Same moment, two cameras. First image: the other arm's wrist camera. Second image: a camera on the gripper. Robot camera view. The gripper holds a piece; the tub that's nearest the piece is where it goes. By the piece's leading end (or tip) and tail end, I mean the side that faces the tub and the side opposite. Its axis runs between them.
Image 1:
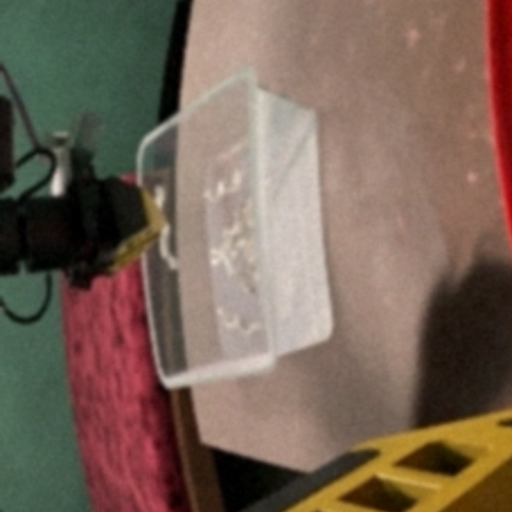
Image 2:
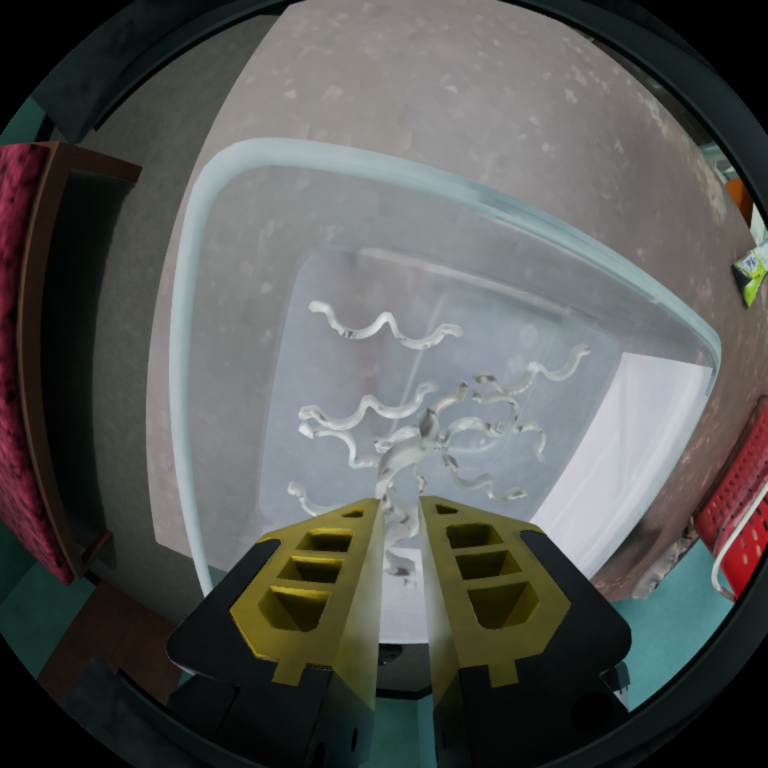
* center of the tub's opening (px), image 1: (191, 239)
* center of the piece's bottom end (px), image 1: (167, 229)
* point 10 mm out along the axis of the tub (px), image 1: (182, 239)
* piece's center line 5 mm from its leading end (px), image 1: (162, 229)
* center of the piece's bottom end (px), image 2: (400, 511)
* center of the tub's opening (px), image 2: (472, 534)
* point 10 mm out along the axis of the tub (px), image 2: (479, 552)
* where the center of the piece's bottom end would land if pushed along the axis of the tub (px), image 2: (398, 497)
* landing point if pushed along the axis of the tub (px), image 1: (173, 229)
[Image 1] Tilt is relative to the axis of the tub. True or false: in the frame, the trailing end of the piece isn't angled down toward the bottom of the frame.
False
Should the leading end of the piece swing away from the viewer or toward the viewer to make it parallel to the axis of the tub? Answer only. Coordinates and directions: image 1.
away
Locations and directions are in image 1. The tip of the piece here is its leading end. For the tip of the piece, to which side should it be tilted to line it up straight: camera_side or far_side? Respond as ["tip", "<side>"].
["tip", "far_side"]
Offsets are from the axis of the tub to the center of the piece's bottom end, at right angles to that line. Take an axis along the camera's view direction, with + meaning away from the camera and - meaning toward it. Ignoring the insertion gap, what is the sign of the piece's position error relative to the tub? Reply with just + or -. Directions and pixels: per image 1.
+
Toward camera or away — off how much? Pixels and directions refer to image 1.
38.5 mm away from the camera.
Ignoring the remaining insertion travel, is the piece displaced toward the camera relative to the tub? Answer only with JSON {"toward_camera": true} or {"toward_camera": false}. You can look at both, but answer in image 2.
{"toward_camera": true}
